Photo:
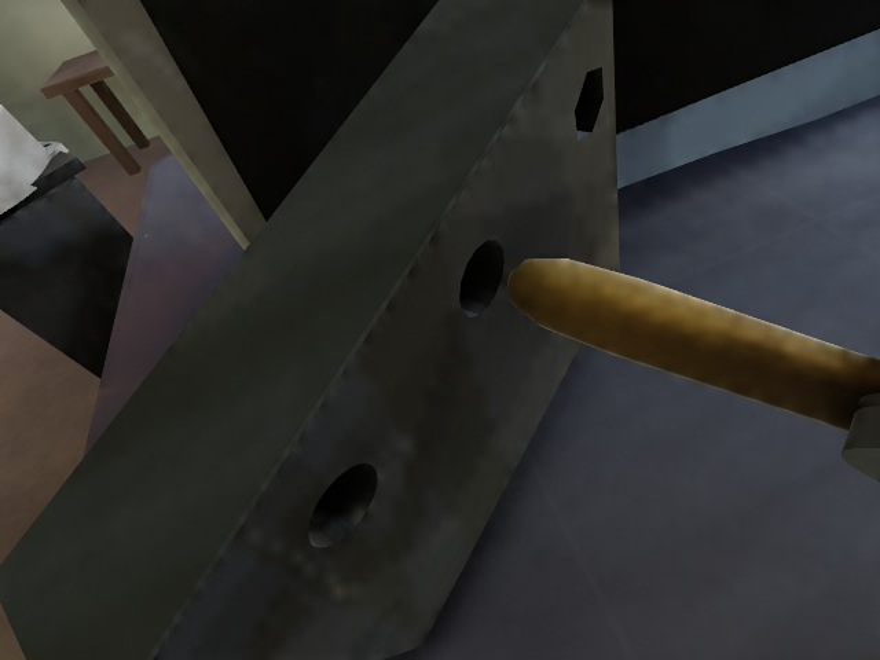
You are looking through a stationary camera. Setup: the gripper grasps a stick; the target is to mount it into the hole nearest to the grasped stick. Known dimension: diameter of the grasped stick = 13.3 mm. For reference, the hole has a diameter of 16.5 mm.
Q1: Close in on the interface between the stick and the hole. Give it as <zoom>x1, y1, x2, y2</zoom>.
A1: <zoom>390, 40, 830, 480</zoom>
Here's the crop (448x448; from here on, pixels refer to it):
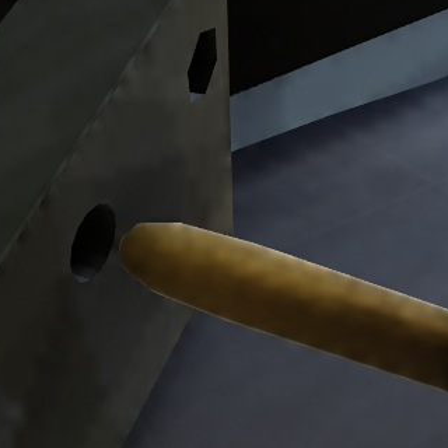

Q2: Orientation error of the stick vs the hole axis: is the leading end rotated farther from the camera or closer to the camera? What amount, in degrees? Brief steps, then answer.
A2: If it were straight, the stick would be seen about 65° from end-on
It's seen about 65° from end-on
Its rear end leans 65 - 65 = 0°
Answer: 0°

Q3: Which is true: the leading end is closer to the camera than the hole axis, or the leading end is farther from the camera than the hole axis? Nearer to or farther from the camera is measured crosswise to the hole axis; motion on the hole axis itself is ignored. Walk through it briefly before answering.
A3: Leading end at (123, 243), hole at (94, 243)
Gap along the axis ≈ 7.0 mm
Pushed straight in, it lands at (92, 233)
Its miss has a component of 4.8 px closer to the camera
Scale that way ≈ 2.39 px/mm
Offset = 4.8 / 2.39 = 2.0 mm
Answer: closer

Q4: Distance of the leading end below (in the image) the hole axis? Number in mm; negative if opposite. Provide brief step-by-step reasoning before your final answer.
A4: Leading end at (123, 243), hole at (94, 243)
Gap along the axis ≈ 7.0 mm
Pushed straight in, it lands at (92, 233)
Its miss has a component of 9.4 px up in the image
Scale that way ≈ 5.09 px/mm
Offset = 9.4 / 5.09 = 1.8 mm
Answer: -1.8

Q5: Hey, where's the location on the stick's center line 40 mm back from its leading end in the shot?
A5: (363, 323)

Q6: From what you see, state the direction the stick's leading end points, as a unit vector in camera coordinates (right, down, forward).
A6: [-0.78, -0.35, 0.52]

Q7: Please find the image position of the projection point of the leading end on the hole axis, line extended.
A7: (124, 254)

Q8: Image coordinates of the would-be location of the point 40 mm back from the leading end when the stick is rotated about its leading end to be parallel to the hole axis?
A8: (364, 322)
